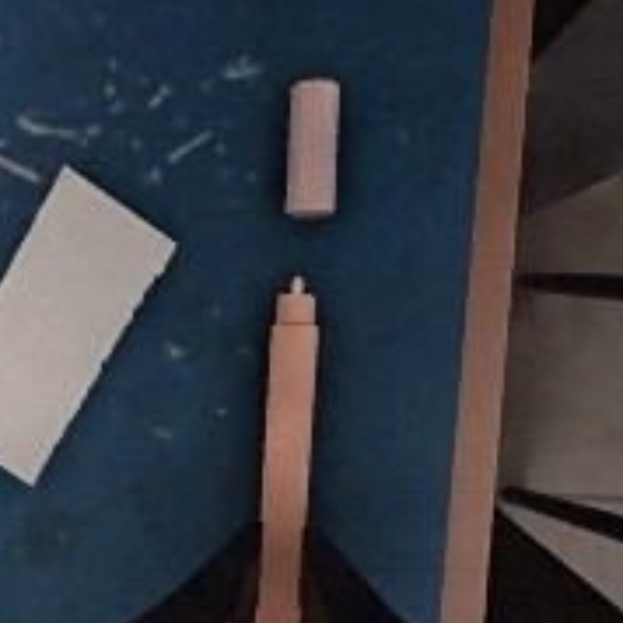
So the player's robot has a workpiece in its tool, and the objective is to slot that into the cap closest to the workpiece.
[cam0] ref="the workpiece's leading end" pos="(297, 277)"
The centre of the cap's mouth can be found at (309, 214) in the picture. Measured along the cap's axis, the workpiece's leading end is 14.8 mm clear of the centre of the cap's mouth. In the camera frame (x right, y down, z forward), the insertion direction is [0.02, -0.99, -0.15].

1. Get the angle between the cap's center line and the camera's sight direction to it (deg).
81 degrees

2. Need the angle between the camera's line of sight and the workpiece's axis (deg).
79 degrees

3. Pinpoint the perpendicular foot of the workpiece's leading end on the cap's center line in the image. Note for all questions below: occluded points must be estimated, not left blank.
(307, 276)

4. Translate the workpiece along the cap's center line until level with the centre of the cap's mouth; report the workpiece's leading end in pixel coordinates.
(300, 215)

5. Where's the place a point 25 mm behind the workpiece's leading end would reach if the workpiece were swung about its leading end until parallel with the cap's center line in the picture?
(293, 378)

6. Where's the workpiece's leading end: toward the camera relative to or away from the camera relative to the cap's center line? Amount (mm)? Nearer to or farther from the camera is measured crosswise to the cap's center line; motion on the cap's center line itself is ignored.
Can't tell exactly from this view: somewhere between 18.0 mm toward and 5.0 mm away. A closer look or another angle would help.
